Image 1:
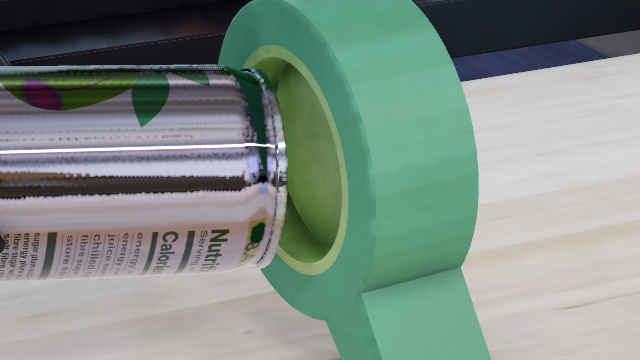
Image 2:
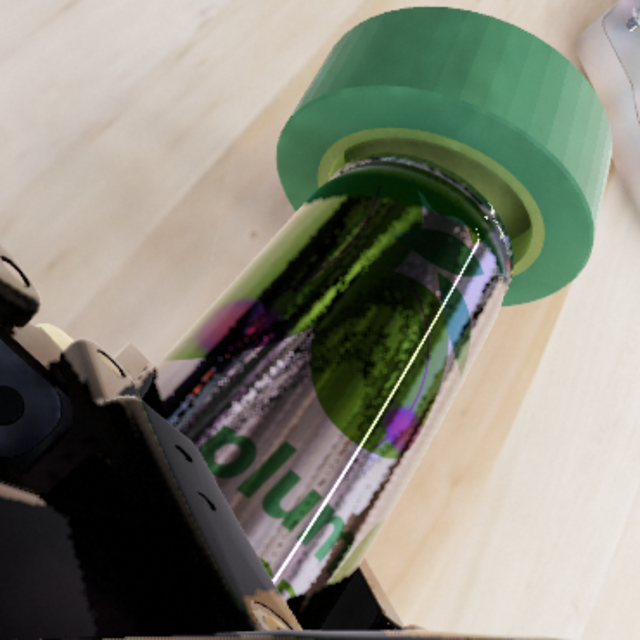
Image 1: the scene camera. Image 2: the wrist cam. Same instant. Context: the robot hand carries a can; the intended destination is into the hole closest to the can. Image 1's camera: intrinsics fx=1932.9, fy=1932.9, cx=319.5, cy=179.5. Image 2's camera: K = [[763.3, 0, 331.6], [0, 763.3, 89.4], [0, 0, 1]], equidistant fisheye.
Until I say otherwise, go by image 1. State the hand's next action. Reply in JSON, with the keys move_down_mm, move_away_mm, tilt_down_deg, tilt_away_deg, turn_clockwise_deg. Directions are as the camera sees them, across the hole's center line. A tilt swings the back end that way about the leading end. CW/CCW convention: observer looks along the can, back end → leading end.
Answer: {"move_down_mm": -0.1, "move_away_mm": -0.4, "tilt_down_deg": 11, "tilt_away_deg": -9, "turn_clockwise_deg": 0}
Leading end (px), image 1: (258, 167)
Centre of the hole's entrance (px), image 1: (288, 160)
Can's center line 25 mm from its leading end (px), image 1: (163, 170)
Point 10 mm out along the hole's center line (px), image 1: (254, 168)
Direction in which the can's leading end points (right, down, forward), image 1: [0.95, -0.03, 0.32]
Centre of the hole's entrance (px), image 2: (427, 214)
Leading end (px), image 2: (415, 240)
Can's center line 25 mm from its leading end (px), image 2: (369, 306)
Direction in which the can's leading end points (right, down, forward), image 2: [0.48, -0.46, 0.75]
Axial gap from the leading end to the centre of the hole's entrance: 8.7 mm
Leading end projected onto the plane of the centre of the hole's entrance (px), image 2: (426, 213)
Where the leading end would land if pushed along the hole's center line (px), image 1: (287, 161)
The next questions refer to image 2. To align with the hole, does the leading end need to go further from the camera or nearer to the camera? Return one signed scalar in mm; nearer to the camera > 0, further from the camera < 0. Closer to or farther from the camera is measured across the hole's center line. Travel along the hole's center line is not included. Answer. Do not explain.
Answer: 0.1
